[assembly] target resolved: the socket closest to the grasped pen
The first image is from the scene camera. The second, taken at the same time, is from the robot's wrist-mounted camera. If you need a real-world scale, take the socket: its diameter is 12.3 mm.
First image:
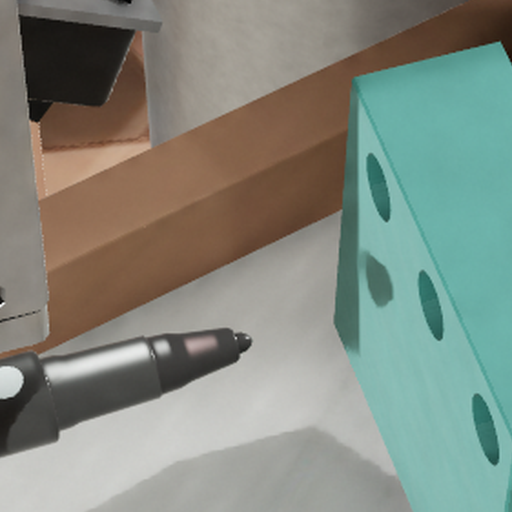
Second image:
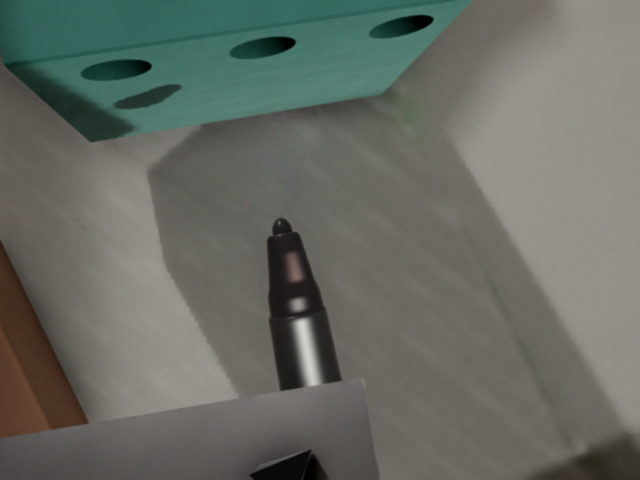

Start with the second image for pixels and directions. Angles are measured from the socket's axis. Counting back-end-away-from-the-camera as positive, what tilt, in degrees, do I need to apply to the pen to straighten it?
-2 degrees
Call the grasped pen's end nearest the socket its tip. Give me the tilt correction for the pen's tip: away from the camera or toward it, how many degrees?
Away from the camera, 2°
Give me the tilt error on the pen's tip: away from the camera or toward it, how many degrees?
Toward the camera, 2°
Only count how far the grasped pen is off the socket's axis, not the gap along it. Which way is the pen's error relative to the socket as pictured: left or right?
Left
